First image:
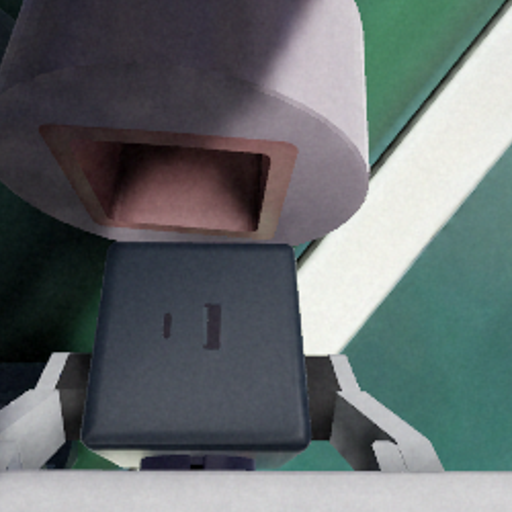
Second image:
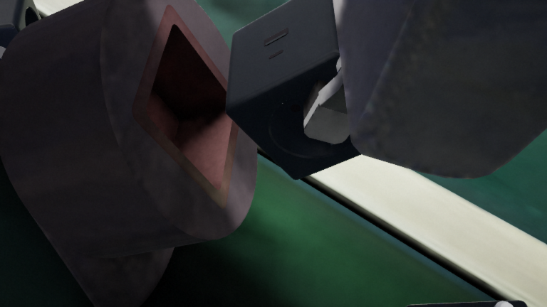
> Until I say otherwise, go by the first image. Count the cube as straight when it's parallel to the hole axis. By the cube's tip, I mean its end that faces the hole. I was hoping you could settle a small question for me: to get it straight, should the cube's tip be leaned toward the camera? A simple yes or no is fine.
Yes
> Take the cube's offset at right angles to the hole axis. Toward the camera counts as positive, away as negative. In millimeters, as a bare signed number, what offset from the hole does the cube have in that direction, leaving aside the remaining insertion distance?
-19.9
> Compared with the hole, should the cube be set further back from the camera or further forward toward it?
Further forward
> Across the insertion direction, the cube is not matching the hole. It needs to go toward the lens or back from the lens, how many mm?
Toward the lens, 19.9 mm.
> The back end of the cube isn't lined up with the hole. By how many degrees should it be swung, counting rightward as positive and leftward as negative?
-4.0°
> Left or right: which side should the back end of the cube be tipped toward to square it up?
Left
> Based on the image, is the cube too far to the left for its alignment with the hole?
No
